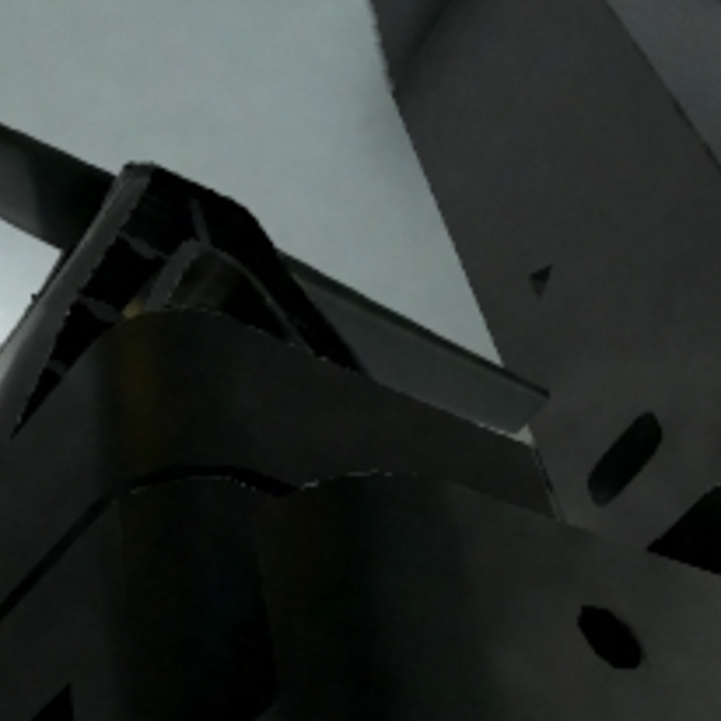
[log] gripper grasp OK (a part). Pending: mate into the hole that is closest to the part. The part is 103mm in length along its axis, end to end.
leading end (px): (529, 413)
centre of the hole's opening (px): (624, 459)
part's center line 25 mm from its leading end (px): (353, 338)
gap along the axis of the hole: 12.6 mm
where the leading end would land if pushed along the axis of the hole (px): (612, 435)
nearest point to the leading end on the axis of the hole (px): (540, 438)
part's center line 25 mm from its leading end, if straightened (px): (343, 358)
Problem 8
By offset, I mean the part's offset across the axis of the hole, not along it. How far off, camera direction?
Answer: 3.3 mm too far from the camera.
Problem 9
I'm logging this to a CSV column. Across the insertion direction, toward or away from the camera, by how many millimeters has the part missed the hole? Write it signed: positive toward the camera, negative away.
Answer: -3.3
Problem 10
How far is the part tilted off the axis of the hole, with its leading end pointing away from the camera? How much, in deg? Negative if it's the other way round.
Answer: +1
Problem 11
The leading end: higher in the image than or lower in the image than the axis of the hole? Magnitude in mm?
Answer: 2.4 mm higher
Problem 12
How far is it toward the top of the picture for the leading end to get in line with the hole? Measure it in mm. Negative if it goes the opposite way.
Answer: -2.4
